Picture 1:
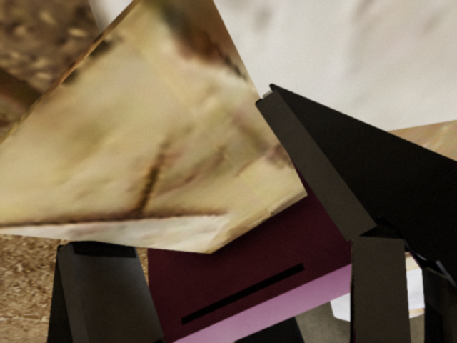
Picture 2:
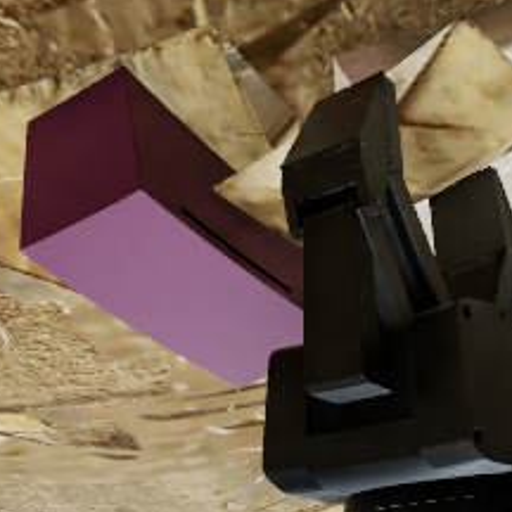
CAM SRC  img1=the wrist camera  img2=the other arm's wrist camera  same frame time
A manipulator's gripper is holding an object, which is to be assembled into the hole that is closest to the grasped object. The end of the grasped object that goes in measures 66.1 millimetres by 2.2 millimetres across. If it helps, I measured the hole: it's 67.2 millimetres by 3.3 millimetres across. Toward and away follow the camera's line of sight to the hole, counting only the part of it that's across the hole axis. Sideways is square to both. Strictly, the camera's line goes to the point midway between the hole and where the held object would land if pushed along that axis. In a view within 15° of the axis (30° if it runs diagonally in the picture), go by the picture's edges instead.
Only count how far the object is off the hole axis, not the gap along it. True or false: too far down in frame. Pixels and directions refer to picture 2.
False
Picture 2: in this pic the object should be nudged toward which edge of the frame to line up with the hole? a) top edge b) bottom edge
b
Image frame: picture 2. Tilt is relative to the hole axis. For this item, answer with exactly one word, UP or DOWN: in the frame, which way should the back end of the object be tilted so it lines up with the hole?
UP
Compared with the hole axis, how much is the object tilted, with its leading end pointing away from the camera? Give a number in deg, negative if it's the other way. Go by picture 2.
+11
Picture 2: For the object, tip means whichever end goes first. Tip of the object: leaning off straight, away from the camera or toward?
Away
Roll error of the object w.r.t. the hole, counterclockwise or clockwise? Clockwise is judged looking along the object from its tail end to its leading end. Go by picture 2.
counterclockwise
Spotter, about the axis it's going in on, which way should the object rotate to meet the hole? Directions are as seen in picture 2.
Clockwise
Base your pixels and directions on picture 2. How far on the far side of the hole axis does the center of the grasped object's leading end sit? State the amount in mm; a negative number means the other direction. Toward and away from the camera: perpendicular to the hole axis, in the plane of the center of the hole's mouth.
+34
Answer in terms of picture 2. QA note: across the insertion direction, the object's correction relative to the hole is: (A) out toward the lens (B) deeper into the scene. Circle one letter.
A
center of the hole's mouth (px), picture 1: (239, 295)
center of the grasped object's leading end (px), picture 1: (256, 224)
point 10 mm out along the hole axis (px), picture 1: (229, 290)
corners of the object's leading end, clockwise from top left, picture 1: (210, 250), (305, 191), (307, 195), (211, 253)
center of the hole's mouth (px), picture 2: (240, 255)
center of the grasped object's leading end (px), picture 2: (264, 223)
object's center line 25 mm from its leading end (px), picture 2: (320, 194)
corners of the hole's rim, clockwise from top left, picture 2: (179, 204), (291, 289), (293, 296), (180, 211)
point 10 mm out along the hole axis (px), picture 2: (265, 240)
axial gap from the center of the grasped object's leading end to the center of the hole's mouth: 4 mm
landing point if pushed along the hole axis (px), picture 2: (256, 227)
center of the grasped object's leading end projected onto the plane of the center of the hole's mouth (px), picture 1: (258, 226)
